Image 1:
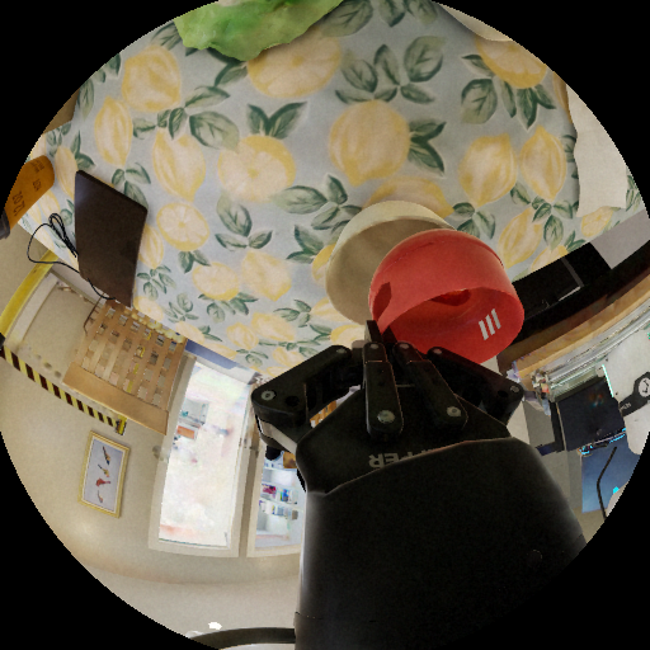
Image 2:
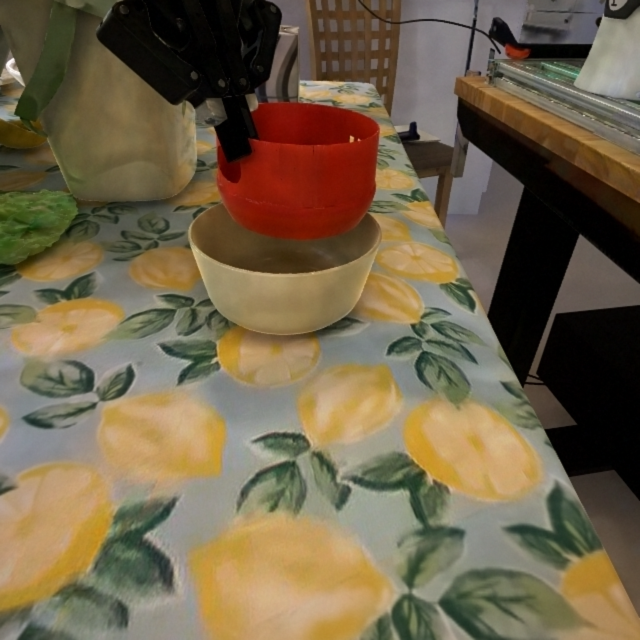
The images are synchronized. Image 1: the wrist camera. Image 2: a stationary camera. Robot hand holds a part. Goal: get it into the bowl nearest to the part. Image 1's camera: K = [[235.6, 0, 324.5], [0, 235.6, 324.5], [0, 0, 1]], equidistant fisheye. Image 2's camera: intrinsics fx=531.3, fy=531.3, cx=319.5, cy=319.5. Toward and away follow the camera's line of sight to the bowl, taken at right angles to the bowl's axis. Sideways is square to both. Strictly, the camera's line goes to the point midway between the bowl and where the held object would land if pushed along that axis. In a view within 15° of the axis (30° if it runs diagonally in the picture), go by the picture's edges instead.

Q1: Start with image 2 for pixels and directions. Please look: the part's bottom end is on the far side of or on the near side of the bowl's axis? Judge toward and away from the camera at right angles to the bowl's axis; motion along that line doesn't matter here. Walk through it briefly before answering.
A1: Image 2: leading end at (296, 210), bowl at (286, 227)
Image 1: leading end at (433, 278), bowl at (402, 285)
Let g be the gap along the axis, d the offset away from image 2's camera, and s the offset to the right in image 2
s ≈ 8.0 mm
In image 2 it looks 13.7 mm out along the axis: 0.91 g + 0.42 d = 13.7
In image 1 it looks 29.2 mm across the axis (right is positive): 0.92 d + 0.39 s = 29.2
Solving: g = 2.0 mm, d = 28.3 mm
=> Far side
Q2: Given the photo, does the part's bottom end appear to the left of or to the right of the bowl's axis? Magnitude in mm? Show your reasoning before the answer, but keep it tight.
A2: Leading end at (296, 210), bowl at (286, 227)
Gap along the axis ≈ 2.0 mm
Pushed straight in, it lands at (296, 212)
Its miss has a component of 10.3 px right
Scale that way ≈ 1.28 px/mm
Offset = 10.3 / 1.28 = 8.0 mm
=> 8.0 mm right
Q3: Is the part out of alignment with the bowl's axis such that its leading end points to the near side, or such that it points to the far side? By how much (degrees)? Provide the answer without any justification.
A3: 0°
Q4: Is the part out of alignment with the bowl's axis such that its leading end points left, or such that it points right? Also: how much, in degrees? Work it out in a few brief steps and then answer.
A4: Leading end at (296, 210)
50 mm back along its center line: (297, 147)
If it were straight, that would be at (296, 147)
The difference has a component of 0.9 px right
At about 1.33 px/mm, that's 0.9 / 1.33 = 0.7 mm
Its tail end leans asin(0.7 / 50) = 1° that way, so its leading end points left
=> 1° left
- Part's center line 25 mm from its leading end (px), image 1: (439, 298)
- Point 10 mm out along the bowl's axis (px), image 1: (404, 293)
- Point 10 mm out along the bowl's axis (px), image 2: (286, 215)
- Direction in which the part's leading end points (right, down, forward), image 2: [-0.05, 0.82, 0.57]
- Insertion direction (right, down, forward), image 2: [-0.03, 0.82, 0.57]
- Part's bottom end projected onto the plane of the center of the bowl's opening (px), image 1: (432, 276)
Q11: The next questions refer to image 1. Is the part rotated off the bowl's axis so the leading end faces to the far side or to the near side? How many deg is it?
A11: 1° to the near side
